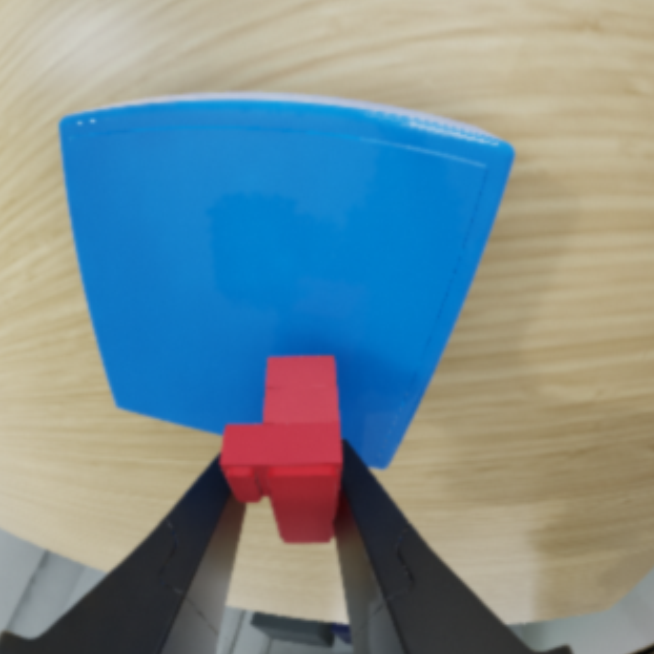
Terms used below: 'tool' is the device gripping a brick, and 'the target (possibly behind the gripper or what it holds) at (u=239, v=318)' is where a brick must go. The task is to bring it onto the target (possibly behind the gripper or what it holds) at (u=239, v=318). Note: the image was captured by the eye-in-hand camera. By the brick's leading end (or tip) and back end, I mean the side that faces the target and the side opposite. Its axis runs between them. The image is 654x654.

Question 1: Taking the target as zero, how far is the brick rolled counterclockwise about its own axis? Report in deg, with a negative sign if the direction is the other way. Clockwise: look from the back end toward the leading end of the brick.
8

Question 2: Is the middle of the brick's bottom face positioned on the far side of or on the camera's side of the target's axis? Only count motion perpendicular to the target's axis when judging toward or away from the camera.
far side

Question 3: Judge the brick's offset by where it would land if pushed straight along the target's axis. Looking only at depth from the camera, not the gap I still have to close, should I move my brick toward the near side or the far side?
Toward the near side.

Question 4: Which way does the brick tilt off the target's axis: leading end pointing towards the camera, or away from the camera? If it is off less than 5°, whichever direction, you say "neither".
neither

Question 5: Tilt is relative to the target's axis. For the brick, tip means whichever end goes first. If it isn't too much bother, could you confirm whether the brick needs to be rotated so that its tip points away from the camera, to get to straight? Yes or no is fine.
Yes

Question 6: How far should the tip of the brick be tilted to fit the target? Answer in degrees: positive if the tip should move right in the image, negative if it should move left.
+14°

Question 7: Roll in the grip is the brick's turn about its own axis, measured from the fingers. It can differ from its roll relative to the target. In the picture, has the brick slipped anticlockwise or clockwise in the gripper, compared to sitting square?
anticlockwise

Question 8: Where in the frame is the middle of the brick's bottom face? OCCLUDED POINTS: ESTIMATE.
(304,415)

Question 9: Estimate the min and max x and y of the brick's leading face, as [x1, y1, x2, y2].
[267, 354, 334, 457]

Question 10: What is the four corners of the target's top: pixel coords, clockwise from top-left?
(53,115), (512,152), (386,478), (114,408)

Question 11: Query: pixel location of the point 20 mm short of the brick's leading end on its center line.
(304,478)

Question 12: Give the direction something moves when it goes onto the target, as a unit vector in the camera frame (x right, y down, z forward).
[0.23, -0.64, 0.74]

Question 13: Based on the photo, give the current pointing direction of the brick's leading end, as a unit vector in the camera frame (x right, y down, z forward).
[0.01, -0.74, 0.67]

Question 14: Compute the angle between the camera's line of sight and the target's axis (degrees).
39

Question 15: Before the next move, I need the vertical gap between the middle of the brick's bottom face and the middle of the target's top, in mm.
6.4

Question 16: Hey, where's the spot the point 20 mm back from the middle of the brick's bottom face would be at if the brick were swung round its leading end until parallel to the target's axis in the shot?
(287,471)

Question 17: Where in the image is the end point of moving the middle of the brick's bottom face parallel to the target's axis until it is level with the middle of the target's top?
(308,399)

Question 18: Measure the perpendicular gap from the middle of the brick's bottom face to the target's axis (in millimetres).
31.9
